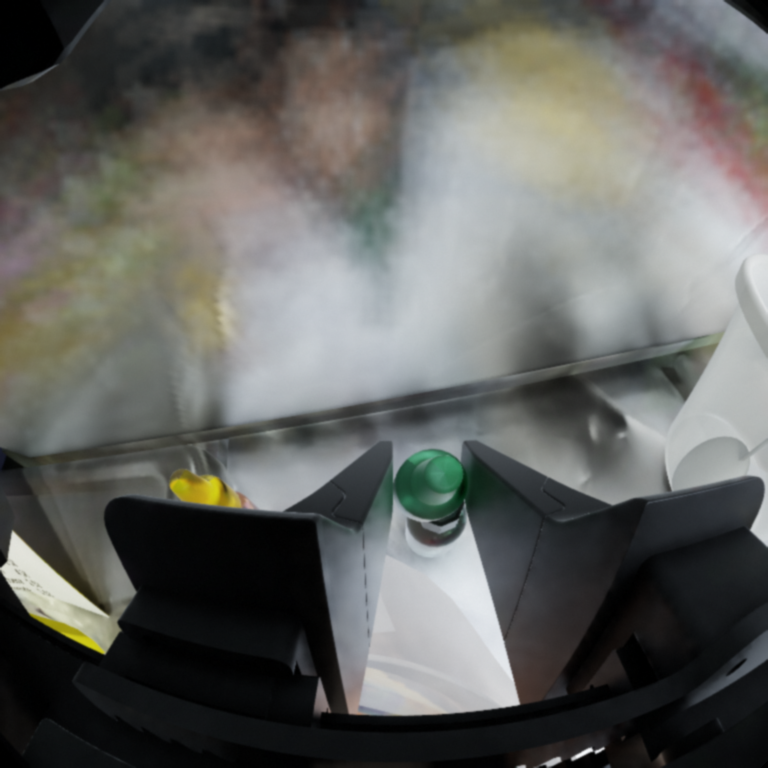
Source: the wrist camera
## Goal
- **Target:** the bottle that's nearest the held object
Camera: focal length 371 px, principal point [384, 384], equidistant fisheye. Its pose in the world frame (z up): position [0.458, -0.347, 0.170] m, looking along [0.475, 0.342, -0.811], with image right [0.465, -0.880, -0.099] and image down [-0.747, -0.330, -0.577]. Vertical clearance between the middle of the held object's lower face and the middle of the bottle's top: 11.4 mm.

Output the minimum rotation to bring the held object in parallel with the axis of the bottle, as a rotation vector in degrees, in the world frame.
[-9, 9, 0]
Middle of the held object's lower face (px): [426, 489]
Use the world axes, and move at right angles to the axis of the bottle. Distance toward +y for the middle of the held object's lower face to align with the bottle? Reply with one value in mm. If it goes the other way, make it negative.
-5
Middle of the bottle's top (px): [440, 503]
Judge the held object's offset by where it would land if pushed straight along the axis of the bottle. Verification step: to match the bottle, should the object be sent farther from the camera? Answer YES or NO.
NO
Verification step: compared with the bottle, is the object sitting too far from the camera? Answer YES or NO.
YES
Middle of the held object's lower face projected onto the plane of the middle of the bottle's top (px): [426, 500]
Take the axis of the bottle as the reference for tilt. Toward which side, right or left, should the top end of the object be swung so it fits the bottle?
left
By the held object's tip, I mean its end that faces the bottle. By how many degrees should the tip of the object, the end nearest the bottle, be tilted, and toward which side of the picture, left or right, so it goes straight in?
5.5° to the right
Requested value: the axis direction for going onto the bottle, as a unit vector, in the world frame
[0.00, 0.00, -1.00]
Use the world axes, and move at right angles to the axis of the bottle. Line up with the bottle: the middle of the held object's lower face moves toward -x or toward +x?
+x
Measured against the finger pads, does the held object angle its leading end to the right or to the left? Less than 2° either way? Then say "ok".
ok
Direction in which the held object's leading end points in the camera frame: [0.02, 0.40, 0.92]
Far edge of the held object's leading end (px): [429, 456]
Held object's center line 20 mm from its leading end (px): [433, 478]
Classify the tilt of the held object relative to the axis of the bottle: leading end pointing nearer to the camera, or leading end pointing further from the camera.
Further
